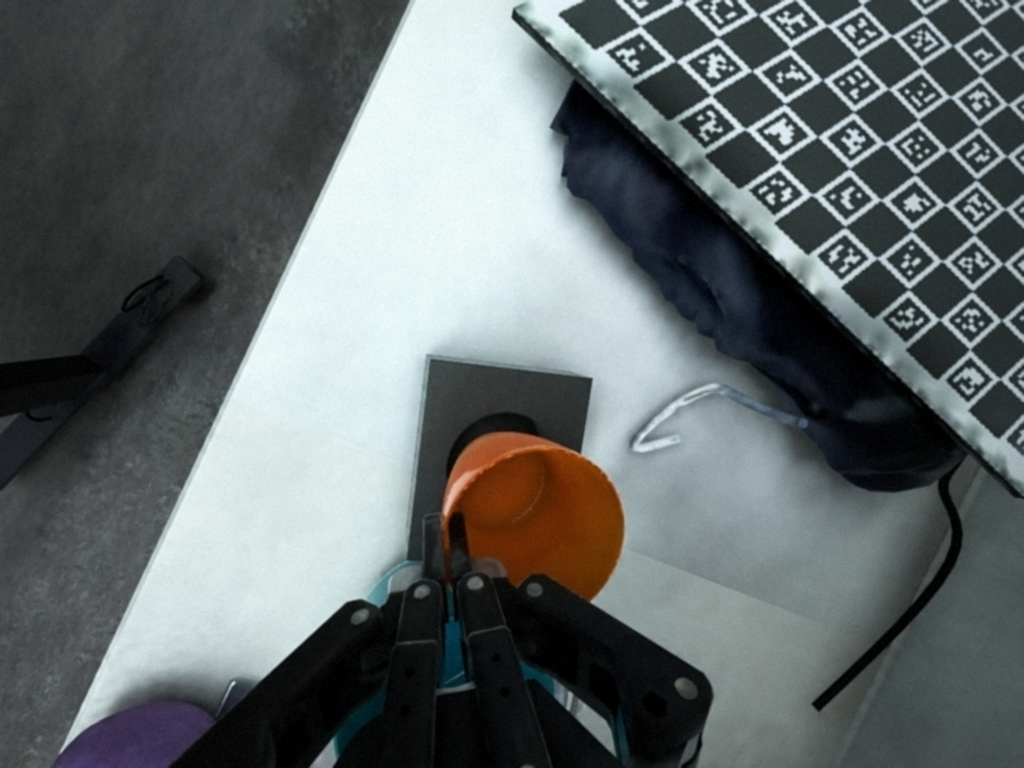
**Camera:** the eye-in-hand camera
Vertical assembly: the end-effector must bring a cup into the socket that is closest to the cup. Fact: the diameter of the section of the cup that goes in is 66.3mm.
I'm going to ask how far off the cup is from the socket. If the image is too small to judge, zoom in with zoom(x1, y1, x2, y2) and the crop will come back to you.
zoom(380, 340, 640, 600)
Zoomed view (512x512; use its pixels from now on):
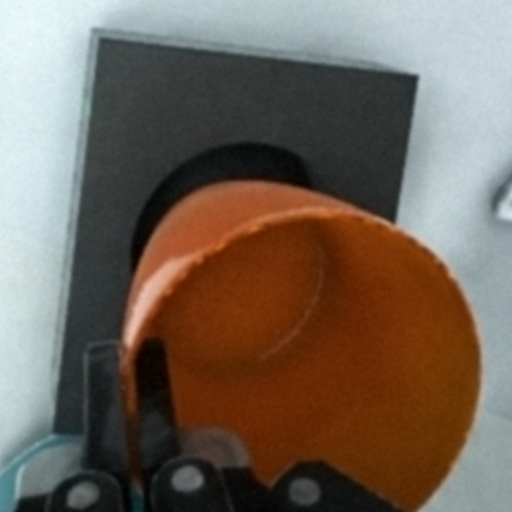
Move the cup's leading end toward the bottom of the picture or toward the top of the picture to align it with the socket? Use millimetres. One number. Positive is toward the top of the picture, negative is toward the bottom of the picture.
1.8
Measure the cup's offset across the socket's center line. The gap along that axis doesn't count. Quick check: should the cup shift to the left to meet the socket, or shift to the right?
It should shift to the right.
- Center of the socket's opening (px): (243, 252)
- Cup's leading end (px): (231, 266)
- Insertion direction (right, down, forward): [-0.24, -0.14, 0.96]
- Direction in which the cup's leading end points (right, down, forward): [-0.24, -0.14, 0.96]
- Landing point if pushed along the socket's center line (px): (227, 259)
